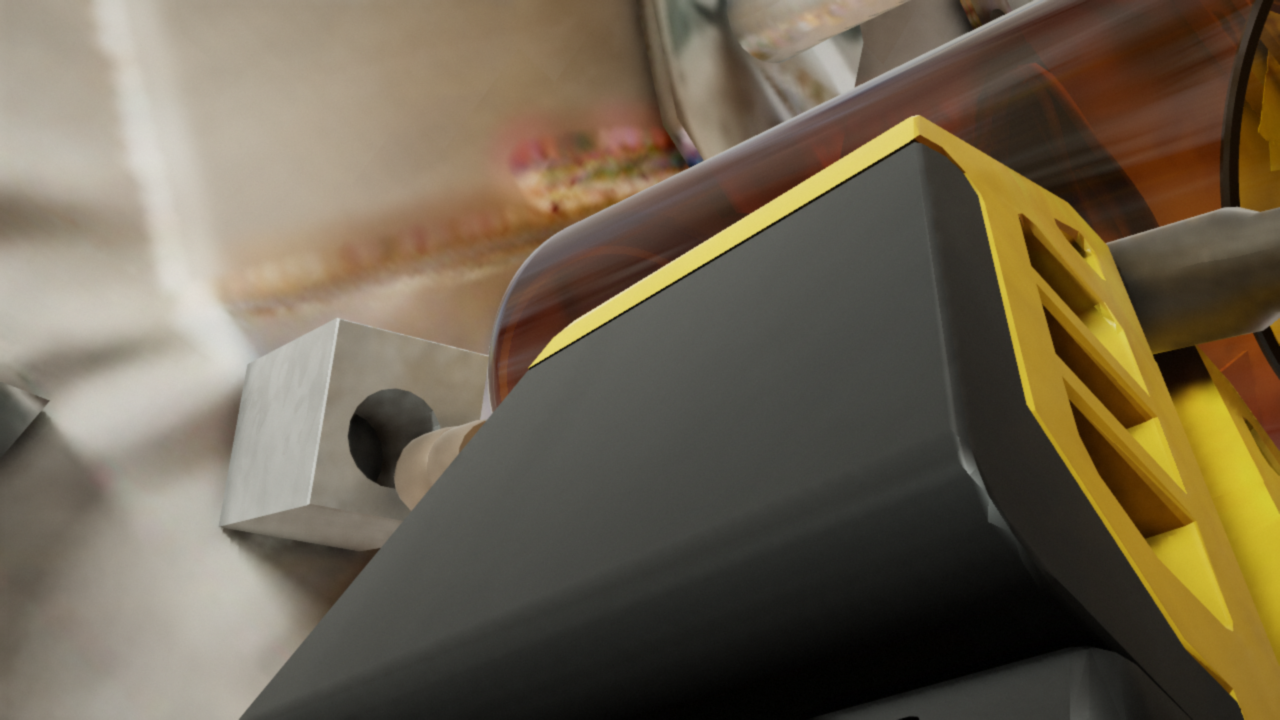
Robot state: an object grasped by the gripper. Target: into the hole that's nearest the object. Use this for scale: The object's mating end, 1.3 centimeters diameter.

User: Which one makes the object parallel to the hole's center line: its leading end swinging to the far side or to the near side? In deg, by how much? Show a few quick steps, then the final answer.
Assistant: If it were straight, the object would be seen about 24° from end-on
It's seen about 24° from end-on
Its back end leans 24 - 24 = 0°
Answer: 0°
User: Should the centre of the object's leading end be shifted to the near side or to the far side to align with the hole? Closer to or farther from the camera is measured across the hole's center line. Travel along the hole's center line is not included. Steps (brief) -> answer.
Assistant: Leading end at (422, 480), hole at (395, 438)
Gap along the axis ≈ 1.7 mm
Pushed straight in, it lands at (417, 481)
Its miss has a component of 9.9 px to the far side
Scale that way ≈ 6.08 px/mm
Offset = 9.9 / 6.08 = 1.6 mm
Answer: Near side
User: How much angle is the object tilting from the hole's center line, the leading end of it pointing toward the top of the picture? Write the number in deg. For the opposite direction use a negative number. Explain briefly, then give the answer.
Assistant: Leading end at (422, 480)
50 mm back along its center line: (581, 439)
If it were straight, that would be at (584, 441)
The difference has a component of 2.9 px toward the top of the picture
At about 8.03 px/mm, that's 2.9 / 8.03 = 0.4 mm
Its back end leans asin(0.4 / 50) = 0° that way
Answer: 0
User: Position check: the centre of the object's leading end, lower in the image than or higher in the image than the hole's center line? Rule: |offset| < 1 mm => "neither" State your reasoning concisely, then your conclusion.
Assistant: Leading end at (422, 480), hole at (395, 438)
Gap along the axis ≈ 1.7 mm
Pushed straight in, it lands at (417, 481)
Its miss has a component of 47.5 px toward the bottom of the picture
Scale that way ≈ 6.56 px/mm
Offset = 47.5 / 6.56 = 7.2 mm
Answer: Lower
